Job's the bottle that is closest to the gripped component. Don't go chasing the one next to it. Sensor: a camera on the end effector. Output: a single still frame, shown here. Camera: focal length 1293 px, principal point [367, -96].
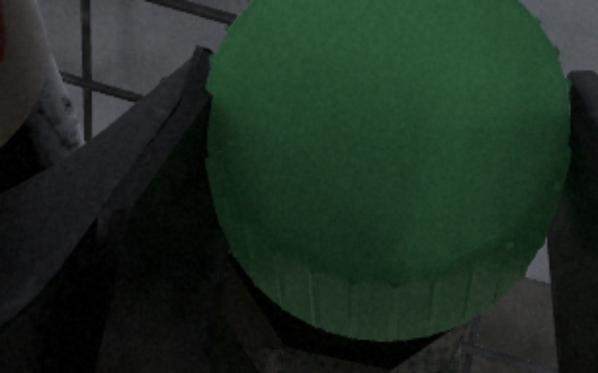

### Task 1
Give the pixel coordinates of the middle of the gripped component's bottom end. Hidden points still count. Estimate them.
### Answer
[384, 172]
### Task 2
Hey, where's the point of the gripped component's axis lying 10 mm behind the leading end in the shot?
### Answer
[385, 131]
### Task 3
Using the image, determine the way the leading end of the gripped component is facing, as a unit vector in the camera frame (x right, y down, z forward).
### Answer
[-0.01, 0.59, 0.81]
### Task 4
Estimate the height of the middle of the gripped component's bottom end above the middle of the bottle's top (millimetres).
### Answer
18.0
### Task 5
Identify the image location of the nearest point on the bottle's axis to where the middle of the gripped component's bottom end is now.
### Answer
[383, 165]
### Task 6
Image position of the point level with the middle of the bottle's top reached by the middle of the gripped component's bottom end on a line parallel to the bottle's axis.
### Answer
[362, 246]
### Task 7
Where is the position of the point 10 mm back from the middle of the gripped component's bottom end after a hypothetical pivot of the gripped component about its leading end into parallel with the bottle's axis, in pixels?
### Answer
[398, 124]
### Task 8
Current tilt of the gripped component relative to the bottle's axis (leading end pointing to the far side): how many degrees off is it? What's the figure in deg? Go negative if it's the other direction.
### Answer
6
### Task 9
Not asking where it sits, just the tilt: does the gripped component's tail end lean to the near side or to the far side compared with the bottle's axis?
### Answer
near side
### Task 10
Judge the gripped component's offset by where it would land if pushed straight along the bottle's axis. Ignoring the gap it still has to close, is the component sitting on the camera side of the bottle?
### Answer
Yes
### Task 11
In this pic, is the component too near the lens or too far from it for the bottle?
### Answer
Too near
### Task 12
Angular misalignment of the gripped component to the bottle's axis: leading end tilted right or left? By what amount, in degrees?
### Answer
6° right
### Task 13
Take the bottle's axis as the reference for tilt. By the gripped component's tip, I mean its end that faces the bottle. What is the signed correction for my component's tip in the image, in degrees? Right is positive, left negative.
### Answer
-6°
